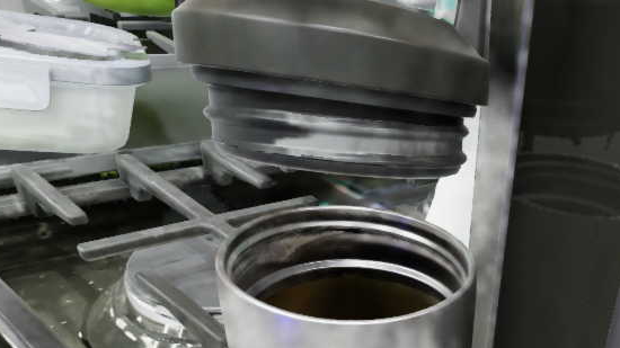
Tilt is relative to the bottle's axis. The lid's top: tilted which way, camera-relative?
Away from the camera.
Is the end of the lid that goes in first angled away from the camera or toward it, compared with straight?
toward
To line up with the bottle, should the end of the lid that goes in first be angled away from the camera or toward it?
away
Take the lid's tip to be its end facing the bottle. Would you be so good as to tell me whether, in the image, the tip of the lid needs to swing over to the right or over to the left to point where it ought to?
It needs to swing 1.9° over to the right.
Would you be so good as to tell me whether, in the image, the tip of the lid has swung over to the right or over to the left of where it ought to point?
It has swung 1.9° over to the left.
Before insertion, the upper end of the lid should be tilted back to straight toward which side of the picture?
Left
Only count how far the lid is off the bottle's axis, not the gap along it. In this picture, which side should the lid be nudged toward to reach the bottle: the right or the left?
It should be nudged toward the right.
